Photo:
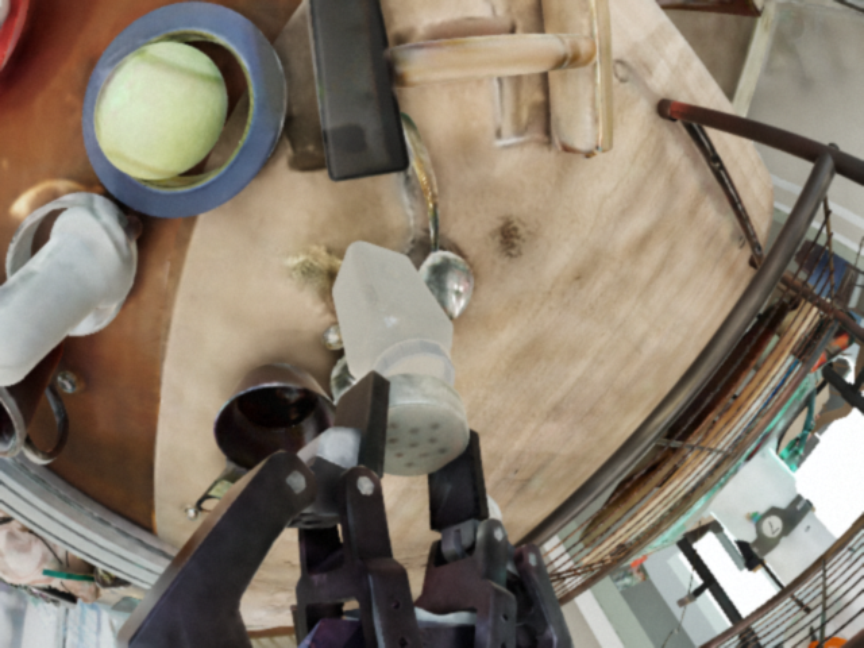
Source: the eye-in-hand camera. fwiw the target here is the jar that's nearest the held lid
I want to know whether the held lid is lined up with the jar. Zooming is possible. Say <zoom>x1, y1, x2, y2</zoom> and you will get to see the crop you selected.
<zoom>330, 280, 550, 500</zoom>
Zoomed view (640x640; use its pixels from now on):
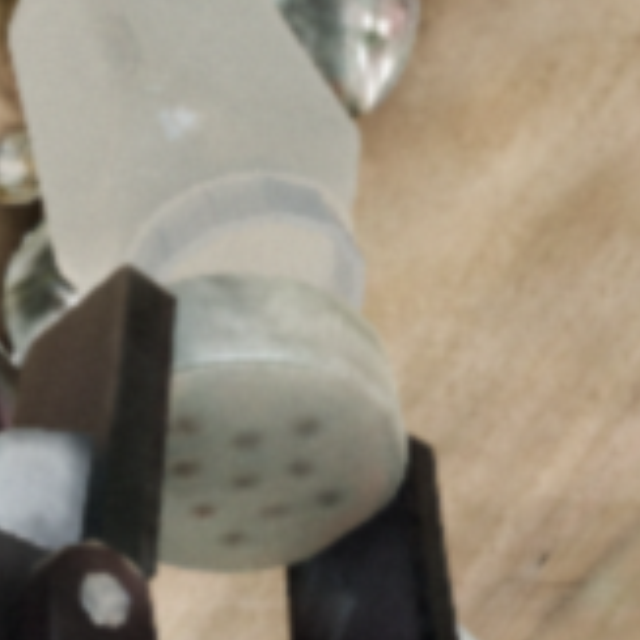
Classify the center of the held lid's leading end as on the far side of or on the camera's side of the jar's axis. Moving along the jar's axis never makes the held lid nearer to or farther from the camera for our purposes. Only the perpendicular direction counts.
camera's side
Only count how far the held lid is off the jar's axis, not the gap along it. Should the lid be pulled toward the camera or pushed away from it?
pushed
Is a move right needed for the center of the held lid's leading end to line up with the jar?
yes
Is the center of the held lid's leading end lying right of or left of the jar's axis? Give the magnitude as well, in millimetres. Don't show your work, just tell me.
left, 7.0 mm
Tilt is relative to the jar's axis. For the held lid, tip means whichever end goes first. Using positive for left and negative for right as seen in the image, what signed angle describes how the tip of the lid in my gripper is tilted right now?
-12°
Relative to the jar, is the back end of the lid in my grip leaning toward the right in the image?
No
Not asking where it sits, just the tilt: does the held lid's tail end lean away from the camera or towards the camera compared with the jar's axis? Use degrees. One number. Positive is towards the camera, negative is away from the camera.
4
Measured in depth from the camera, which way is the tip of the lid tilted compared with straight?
Away from the camera
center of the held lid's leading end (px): [231, 386]
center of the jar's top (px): [254, 309]
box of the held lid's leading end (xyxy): [72, 266, 388, 484]
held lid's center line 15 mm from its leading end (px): [239, 475]
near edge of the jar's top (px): [221, 223]
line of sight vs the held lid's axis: 46°
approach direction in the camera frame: [-0.31, -0.53, 0.79]
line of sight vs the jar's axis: 45°
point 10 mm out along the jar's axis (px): [274, 354]
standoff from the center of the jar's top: 20.8 mm
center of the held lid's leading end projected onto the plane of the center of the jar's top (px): [192, 284]
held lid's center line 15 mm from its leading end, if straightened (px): [265, 472]
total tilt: 12°
